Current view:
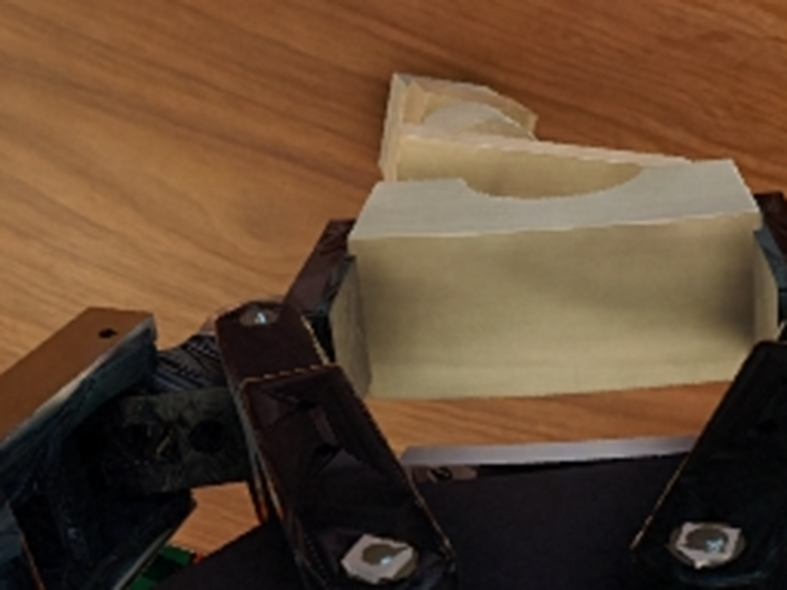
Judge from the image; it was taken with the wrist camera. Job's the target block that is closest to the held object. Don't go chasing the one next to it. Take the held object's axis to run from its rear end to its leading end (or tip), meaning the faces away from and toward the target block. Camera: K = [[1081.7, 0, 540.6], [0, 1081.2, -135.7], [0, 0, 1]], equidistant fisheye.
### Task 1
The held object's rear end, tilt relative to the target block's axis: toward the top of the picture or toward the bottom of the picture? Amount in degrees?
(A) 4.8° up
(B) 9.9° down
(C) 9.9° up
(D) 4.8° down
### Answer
D
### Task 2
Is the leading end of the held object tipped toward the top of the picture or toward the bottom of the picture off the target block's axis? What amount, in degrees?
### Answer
up, 4.8°
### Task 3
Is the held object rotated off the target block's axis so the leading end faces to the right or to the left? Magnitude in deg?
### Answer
right, 15.3°
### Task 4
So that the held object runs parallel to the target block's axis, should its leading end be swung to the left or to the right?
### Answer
left
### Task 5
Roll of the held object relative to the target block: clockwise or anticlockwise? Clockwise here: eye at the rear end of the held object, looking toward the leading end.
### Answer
anticlockwise
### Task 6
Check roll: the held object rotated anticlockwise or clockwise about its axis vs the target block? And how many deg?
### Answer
anticlockwise, 14.4°
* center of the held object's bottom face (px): x=558, y=247
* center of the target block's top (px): x=551, y=229
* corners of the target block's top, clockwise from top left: x=400, y=132, x=714, y=169, x=687, y=312, x=376, y=287
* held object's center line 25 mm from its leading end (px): x=559, y=306
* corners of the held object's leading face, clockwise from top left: x=375, y=180, x=731, y=156, x=736, y=305, x=392, y=327
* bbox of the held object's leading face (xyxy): [375, 156, 736, 327]
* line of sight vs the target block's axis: 21.6°
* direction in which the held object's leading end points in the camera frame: [0.01, -0.02, 1.00]
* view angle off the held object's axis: 21.3°
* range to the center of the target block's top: 20.2 cm
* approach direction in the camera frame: [-0.25, 0.06, 0.97]
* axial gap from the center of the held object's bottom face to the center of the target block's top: 11.6 mm
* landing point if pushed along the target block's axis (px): x=542, y=230
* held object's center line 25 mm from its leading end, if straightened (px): x=603, y=291
